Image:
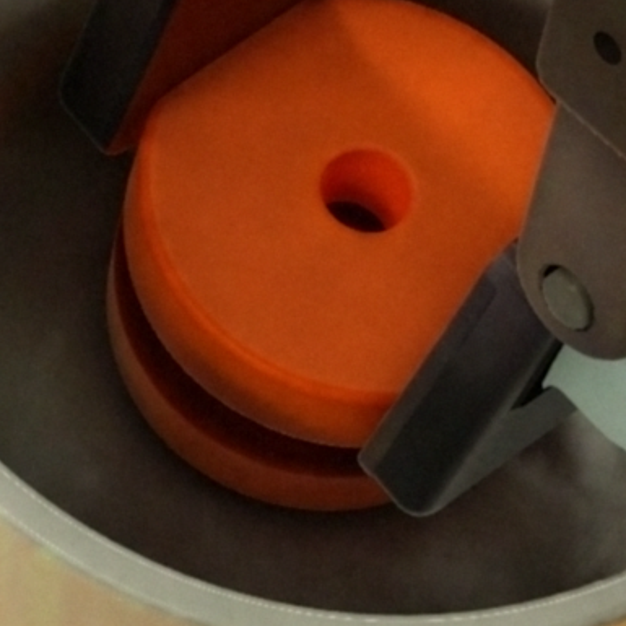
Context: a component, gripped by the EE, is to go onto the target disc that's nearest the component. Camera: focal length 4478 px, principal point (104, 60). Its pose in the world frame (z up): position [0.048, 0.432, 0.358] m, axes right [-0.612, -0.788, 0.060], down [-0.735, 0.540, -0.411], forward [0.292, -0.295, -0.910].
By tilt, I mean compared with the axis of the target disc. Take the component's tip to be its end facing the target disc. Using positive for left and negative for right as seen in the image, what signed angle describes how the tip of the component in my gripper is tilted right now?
3.0°
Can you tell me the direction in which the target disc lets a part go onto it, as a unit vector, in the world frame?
[0.00, 0.00, -1.00]
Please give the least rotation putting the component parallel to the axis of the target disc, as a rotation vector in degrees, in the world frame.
[-5, 0, 0]
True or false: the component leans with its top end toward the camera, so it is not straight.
False
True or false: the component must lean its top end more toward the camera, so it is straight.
True
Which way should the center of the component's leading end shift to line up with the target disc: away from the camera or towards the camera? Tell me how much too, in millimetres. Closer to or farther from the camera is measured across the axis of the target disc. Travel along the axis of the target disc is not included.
away, 0.2 mm
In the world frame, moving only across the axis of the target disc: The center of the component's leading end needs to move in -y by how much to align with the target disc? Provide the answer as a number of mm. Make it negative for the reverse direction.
0.0
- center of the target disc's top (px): (334, 265)
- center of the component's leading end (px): (344, 243)
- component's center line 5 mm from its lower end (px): (355, 217)
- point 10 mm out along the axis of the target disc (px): (348, 220)
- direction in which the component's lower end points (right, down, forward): [-0.13, 0.46, 0.88]
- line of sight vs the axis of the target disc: 22.6°
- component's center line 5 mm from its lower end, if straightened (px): (351, 220)
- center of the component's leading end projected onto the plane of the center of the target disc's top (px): (337, 269)
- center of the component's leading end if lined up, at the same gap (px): (342, 239)
